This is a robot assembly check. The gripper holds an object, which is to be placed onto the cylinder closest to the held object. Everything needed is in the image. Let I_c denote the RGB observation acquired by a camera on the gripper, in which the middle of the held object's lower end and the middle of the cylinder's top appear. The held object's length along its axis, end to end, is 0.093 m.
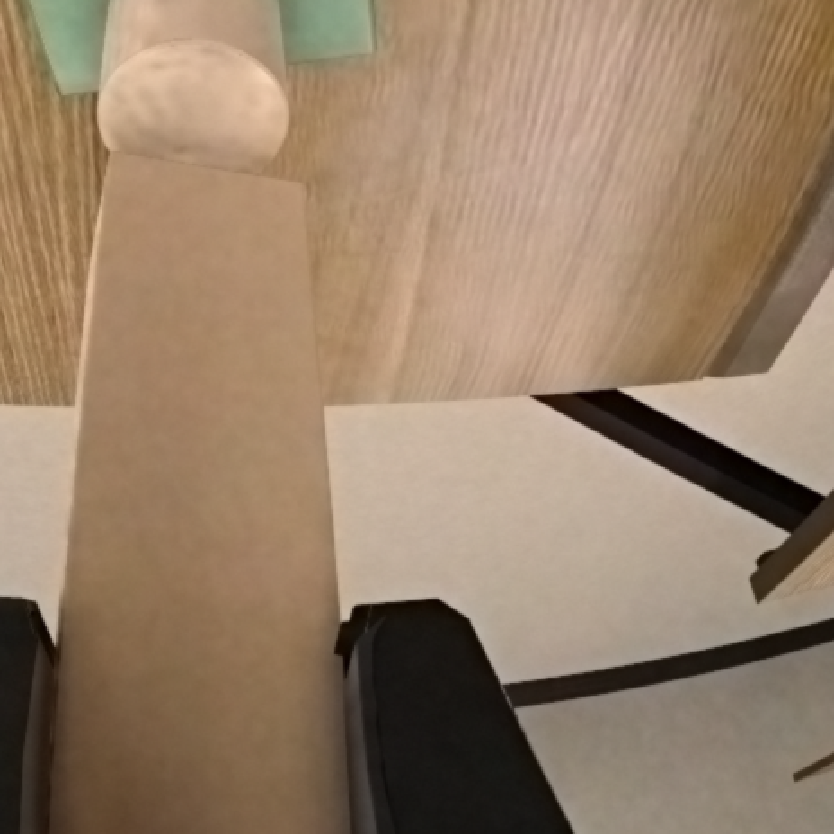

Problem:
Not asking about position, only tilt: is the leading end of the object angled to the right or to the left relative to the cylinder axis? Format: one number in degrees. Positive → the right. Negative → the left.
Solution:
0

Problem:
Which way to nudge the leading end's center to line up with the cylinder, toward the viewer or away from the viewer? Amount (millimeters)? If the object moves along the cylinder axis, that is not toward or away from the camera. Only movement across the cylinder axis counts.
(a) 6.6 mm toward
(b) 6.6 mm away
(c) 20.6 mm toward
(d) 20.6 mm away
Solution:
a

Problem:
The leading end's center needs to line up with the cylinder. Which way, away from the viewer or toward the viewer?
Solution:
Toward

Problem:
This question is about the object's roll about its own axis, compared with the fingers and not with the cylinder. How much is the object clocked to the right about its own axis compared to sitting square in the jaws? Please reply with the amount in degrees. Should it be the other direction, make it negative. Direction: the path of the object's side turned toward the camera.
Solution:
+13

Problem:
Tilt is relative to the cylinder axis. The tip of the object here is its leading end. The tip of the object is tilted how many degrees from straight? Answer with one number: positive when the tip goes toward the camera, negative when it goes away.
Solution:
-4°

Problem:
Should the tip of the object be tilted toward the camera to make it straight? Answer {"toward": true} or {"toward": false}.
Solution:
{"toward": true}

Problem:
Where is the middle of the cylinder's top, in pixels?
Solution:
(193, 123)

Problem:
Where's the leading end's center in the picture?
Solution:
(194, 215)

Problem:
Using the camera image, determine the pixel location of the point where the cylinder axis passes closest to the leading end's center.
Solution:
(193, 181)

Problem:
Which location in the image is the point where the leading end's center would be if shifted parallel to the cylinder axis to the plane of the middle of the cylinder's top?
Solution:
(194, 156)

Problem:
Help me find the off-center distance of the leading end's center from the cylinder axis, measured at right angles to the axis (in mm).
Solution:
6.6
